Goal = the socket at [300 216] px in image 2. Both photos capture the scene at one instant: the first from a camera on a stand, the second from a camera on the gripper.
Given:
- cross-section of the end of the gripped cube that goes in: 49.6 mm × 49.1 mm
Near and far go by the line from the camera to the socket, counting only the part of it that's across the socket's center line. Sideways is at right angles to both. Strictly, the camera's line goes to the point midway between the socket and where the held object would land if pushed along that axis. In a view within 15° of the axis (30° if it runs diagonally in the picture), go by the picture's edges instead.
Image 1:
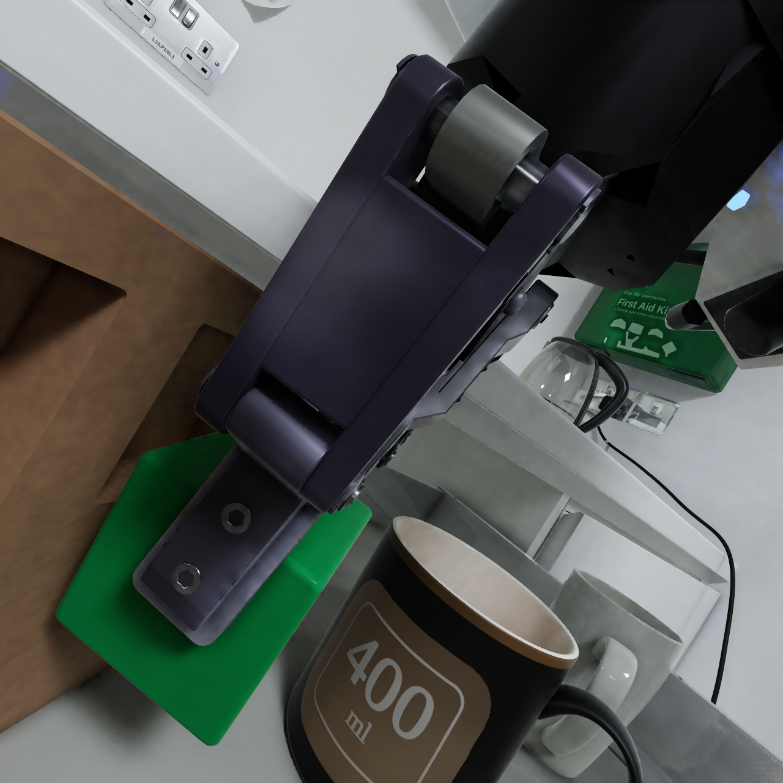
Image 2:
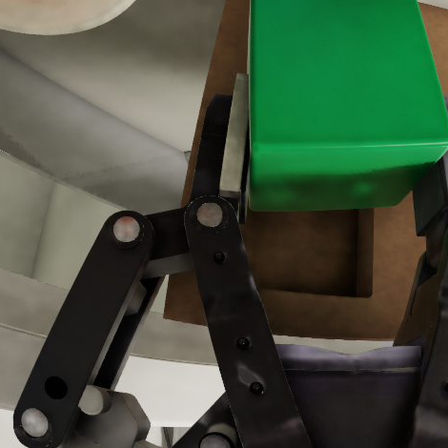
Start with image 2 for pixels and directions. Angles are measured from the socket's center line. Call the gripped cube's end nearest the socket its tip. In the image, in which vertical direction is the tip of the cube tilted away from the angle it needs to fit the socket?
Down
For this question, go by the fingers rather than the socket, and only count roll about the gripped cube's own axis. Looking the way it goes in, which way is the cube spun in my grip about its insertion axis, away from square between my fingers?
Counterclockwise
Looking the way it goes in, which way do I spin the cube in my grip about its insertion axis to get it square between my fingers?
Clockwise
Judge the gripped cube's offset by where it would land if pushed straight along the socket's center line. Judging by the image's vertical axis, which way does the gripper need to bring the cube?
Down
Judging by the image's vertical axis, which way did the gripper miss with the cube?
Up
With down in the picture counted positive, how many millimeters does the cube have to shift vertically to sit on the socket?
25.4 mm
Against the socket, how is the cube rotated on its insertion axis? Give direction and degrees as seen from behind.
Anticlockwise 9°
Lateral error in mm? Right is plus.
4.5 mm
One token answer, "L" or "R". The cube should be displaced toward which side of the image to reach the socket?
L
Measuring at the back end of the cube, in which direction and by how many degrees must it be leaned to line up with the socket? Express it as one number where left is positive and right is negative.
-6°
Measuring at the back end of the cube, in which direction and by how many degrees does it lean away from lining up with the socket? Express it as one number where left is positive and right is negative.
+6°
